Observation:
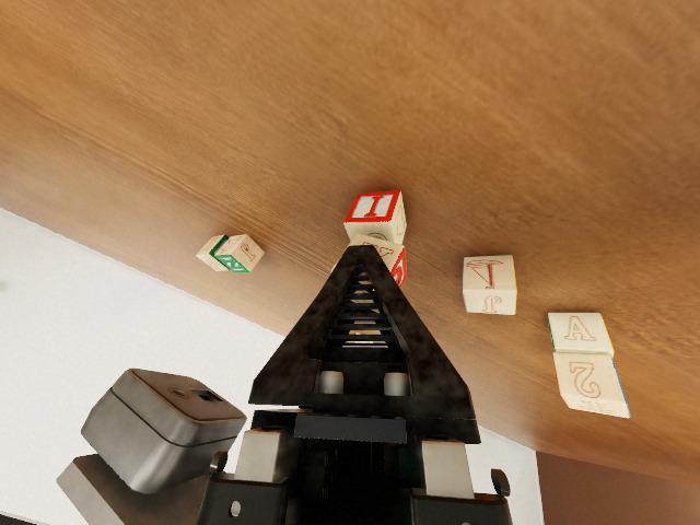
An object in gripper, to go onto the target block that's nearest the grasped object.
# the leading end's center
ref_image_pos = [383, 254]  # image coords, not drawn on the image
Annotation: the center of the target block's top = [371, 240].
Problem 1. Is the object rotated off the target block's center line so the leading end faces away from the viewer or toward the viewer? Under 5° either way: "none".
Toward

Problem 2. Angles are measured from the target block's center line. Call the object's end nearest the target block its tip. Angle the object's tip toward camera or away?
away

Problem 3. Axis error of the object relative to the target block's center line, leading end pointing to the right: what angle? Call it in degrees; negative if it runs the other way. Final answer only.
11.1

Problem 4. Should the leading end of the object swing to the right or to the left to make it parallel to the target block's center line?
Left

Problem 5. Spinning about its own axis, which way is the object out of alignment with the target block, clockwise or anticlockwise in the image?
It's out clockwise.

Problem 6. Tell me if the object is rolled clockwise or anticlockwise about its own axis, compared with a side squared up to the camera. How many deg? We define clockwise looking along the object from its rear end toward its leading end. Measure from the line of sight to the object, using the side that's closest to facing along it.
24.3° anticlockwise

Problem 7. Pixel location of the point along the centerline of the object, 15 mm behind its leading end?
[371, 273]

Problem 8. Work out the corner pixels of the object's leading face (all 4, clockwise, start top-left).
[356, 231], [406, 244], [407, 276], [365, 261]

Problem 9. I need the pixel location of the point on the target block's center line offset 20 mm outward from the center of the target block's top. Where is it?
[362, 265]

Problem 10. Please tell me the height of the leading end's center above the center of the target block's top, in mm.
7

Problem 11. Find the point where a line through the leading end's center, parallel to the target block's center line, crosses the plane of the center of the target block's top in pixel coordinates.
[385, 246]

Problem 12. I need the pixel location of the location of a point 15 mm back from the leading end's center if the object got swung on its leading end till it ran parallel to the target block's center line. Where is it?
[376, 274]
